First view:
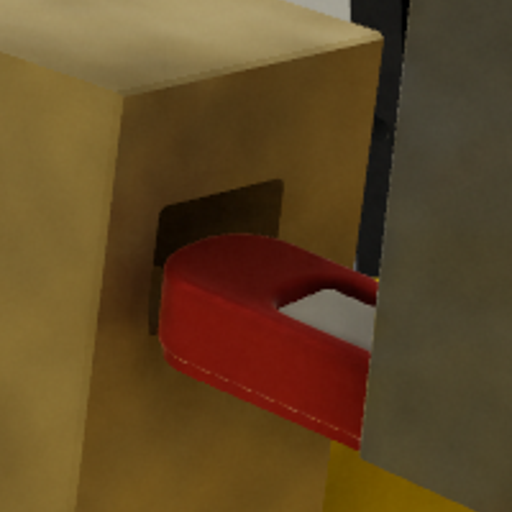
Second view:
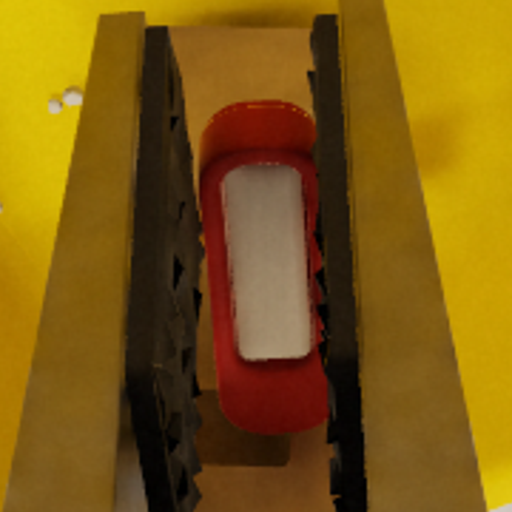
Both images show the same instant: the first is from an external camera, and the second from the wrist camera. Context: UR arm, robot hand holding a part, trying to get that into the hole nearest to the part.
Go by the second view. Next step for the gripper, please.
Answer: Swing the part's back end 3 degrees toward the camera, pivoting on its leading end. Roll it 7 degrees clockwise, as seen from its back end. Move the part 6 mm left. Then push it straight in.
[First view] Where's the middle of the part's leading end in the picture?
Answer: [185, 285]
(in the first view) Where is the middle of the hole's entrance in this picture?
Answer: [215, 256]
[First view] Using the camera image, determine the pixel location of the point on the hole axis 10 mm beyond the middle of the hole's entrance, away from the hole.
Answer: [319, 293]
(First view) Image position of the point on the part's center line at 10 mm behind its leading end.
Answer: [289, 331]
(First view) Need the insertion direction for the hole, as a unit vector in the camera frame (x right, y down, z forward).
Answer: [-0.81, -0.30, 0.51]
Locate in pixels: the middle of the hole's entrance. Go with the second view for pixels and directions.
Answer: [220, 426]
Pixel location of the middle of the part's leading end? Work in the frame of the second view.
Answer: [280, 410]
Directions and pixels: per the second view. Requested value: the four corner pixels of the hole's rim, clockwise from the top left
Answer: [155, 387], [294, 391], [288, 467], [144, 463]
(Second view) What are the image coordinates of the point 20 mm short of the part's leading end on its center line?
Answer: [270, 271]
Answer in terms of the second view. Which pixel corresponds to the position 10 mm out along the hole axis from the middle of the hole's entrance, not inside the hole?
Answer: [213, 364]
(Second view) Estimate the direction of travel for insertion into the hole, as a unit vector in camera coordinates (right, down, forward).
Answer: [0.02, 0.66, 0.75]
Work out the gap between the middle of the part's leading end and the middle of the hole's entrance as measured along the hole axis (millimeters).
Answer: 2
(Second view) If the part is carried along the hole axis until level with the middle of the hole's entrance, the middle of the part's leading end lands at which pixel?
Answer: [281, 424]
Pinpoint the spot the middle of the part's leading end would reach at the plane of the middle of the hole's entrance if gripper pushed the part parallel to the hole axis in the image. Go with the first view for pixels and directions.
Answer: [160, 276]
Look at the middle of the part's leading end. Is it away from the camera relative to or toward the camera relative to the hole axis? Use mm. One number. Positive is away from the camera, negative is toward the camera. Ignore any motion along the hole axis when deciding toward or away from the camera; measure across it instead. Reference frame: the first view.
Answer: -6
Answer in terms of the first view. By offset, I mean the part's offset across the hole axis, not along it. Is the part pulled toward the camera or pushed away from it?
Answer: pulled
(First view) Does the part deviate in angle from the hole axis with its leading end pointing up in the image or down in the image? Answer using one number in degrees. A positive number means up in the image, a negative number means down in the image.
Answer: 3
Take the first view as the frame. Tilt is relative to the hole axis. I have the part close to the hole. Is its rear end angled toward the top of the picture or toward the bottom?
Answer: Bottom
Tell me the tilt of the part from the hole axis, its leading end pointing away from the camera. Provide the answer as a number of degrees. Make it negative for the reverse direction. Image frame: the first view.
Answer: -2
